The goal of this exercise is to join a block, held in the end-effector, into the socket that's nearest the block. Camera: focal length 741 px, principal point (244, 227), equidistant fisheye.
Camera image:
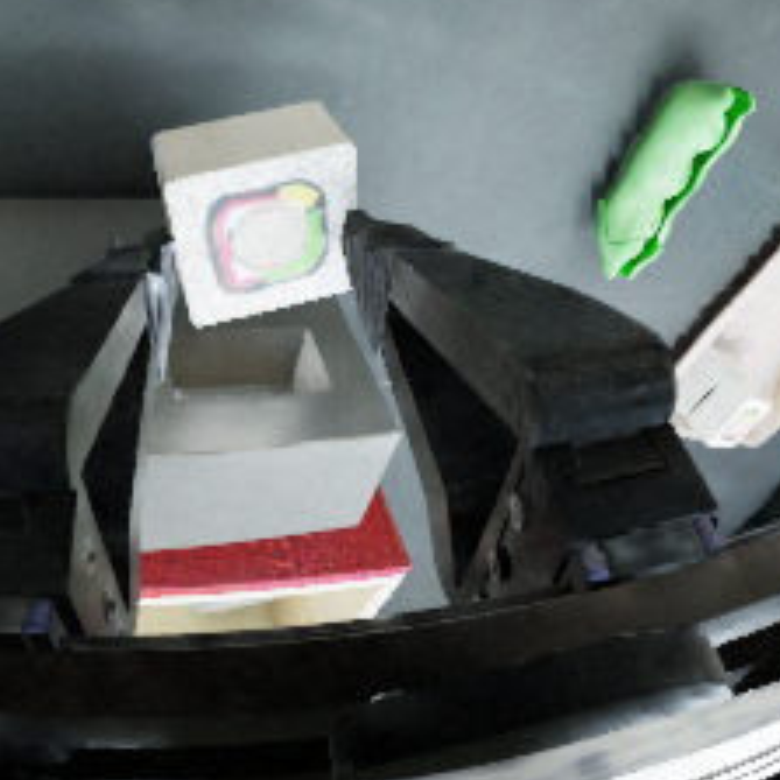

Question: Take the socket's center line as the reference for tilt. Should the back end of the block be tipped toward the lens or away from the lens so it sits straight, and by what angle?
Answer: Away from the lens, 3°

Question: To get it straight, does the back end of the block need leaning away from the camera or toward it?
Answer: Away from the camera

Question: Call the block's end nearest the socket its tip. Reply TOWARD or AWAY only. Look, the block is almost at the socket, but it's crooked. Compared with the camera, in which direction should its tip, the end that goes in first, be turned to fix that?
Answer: TOWARD

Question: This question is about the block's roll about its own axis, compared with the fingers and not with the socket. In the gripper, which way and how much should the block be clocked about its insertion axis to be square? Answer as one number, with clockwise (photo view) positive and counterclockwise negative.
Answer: 10°

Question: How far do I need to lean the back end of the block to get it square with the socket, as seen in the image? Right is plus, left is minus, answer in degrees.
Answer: 14°
